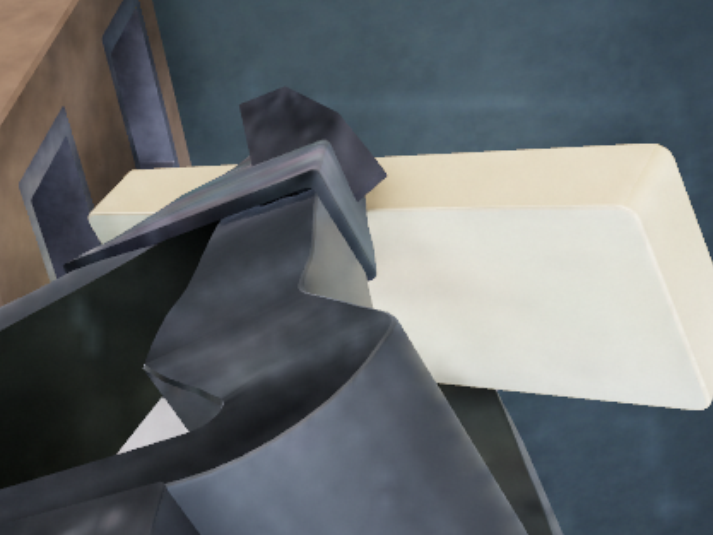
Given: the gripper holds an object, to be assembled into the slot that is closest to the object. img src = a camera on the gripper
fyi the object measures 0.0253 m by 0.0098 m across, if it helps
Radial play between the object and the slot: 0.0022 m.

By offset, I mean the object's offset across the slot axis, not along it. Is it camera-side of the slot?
No.

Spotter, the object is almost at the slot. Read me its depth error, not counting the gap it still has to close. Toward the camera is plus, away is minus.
-7.1 mm

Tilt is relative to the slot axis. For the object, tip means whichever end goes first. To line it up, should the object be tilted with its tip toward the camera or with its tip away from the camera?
Tilt it 27° with its tip toward the camera.

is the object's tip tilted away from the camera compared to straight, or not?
yes

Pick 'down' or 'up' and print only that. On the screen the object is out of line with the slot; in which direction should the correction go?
up

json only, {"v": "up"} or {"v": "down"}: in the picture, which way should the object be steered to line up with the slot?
{"v": "up"}
